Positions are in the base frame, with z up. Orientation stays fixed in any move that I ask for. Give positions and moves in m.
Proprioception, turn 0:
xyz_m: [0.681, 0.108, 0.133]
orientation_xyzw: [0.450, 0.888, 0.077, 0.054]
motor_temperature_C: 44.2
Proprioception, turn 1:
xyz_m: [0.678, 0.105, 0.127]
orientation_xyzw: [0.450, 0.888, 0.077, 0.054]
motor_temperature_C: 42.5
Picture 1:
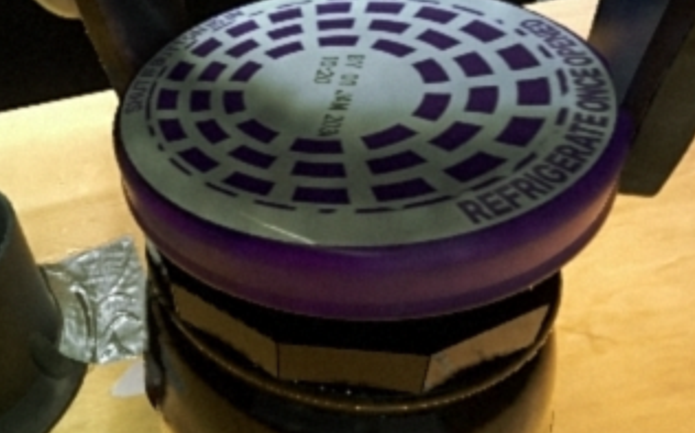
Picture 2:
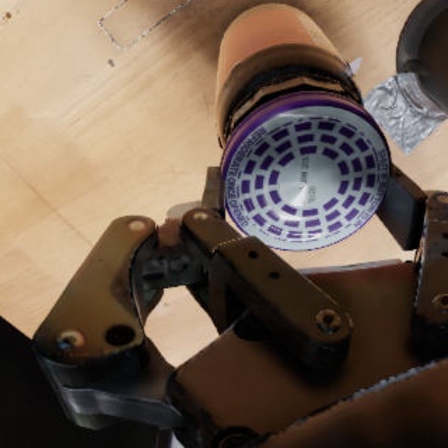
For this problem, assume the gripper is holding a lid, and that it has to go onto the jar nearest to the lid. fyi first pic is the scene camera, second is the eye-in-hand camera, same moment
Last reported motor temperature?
42.5 C
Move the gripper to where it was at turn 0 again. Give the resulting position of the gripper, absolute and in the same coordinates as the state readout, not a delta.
[0.681, 0.108, 0.133]
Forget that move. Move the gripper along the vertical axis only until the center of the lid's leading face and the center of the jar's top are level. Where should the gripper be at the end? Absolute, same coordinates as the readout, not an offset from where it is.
[0.678, 0.105, 0.120]
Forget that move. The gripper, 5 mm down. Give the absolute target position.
[0.678, 0.105, 0.122]
